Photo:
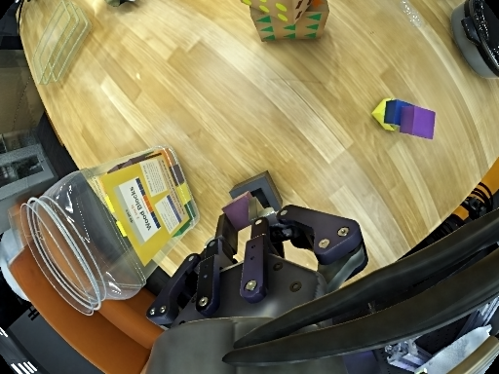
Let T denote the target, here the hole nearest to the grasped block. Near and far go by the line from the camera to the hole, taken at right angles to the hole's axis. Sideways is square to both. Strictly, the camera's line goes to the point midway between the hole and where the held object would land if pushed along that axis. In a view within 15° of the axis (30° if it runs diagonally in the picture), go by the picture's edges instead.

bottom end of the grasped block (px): (244, 207)
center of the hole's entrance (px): (255, 201)
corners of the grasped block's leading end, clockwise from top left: (227, 202), (249, 190), (261, 212), (240, 224)
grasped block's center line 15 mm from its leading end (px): (242, 211)
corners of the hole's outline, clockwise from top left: (240, 196), (260, 187), (271, 207), (251, 215)
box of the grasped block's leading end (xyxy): [227, 190, 261, 224]
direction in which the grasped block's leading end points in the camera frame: [0.10, -0.14, 0.99]
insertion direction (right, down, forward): [0.20, -0.31, 0.93]
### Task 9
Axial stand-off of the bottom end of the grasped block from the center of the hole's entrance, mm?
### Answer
Unclear from this far: roughly 20 to 45 mm. A closer look would help.
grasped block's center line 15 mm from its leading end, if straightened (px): (240, 214)
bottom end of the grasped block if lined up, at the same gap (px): (250, 214)
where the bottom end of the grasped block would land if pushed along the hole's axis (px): (250, 195)
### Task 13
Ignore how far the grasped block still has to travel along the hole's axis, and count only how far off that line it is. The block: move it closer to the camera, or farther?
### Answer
Farther
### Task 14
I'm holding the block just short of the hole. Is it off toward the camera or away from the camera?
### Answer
It's off toward the camera.
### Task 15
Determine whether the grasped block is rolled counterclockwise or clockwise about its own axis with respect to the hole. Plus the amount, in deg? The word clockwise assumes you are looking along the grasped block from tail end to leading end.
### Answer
4° counterclockwise
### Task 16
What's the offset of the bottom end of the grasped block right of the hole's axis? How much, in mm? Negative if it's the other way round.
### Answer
-8
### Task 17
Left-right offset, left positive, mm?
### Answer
8 mm
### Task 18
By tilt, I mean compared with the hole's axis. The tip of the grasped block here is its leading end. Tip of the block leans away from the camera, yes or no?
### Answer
Yes
